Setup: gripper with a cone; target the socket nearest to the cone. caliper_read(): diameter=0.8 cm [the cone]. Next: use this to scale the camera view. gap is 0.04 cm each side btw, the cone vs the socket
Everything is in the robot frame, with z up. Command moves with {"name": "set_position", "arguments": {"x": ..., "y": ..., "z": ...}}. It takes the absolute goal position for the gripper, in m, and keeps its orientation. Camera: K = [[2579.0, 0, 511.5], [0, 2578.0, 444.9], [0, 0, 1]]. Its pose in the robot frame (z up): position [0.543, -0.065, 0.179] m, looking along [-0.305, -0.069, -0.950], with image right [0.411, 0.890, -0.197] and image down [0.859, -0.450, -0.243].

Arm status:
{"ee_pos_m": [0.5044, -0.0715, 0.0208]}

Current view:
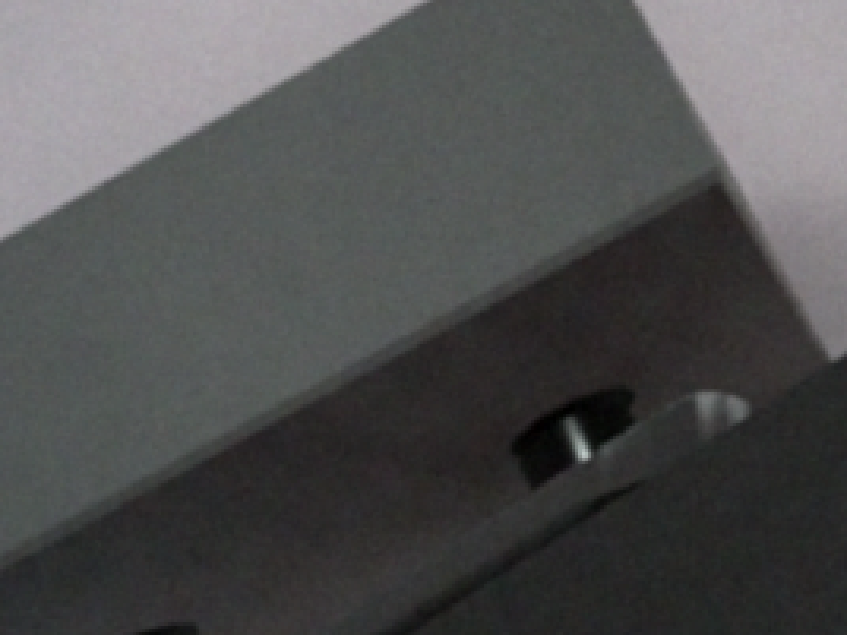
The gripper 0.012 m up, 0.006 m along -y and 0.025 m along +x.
{"name": "set_position", "arguments": {"x": 0.5294, "y": -0.0775, "z": 0.0328}}
